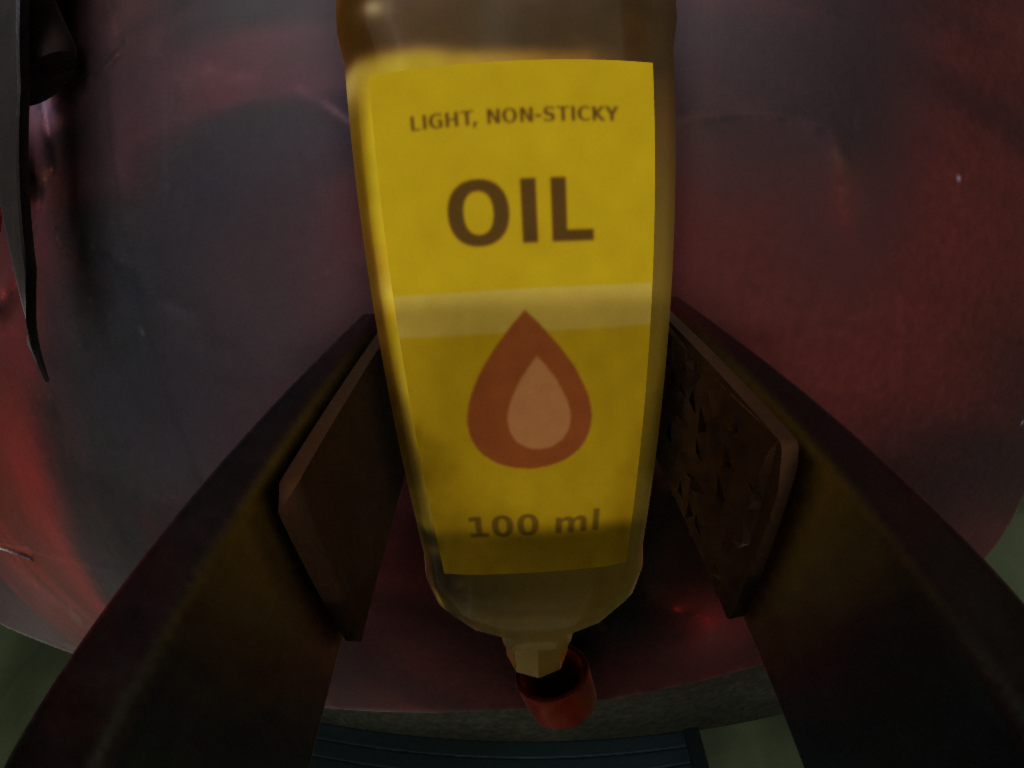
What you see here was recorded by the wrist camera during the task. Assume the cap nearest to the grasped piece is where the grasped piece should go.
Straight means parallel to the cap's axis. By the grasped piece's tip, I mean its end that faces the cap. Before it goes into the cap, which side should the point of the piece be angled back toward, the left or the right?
It should be angled back toward the right.
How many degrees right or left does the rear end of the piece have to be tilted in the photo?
10° left.
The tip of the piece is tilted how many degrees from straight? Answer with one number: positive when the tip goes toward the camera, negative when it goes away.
-6°
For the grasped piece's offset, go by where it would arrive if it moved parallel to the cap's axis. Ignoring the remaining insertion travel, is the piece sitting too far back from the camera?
Yes.
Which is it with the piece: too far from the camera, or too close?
Too far from the camera, 2.1 mm.
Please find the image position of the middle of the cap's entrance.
(550, 671)
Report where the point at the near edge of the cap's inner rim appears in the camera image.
(560, 695)
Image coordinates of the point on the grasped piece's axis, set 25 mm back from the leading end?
(535, 597)
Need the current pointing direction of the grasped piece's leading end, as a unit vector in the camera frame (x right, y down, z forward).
[0.05, 0.88, 0.46]
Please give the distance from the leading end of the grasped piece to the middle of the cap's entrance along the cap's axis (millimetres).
7.6
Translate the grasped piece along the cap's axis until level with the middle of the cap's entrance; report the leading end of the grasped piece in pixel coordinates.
(542, 667)
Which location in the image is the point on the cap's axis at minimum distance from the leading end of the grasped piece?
(545, 656)
